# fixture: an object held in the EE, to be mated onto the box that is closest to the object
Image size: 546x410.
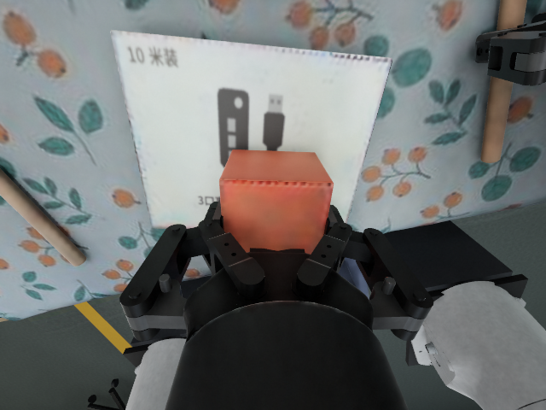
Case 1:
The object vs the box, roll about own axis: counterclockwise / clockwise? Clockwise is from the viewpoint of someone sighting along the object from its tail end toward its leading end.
Counterclockwise
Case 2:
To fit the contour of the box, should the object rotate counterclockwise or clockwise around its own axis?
Clockwise
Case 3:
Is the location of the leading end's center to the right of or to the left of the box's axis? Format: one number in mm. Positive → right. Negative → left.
+18.6
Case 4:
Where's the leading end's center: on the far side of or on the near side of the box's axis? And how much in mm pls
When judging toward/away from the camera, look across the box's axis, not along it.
Far side, 27.3 mm
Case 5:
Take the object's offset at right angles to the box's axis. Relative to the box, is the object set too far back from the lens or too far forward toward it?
Too far back from the lens, 27.3 mm.
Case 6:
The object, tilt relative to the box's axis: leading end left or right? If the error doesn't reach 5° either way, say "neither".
neither
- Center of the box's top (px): (252, 157)
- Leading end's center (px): (272, 186)
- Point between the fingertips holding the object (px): (273, 206)
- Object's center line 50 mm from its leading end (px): (274, 213)
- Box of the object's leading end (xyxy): [231, 148, 315, 217]
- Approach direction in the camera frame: [-0.03, -0.49, 0.87]
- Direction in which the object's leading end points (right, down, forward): [-0.03, -0.49, 0.87]
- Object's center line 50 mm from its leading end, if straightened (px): (274, 214)
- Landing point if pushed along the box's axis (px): (272, 185)
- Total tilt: 1°
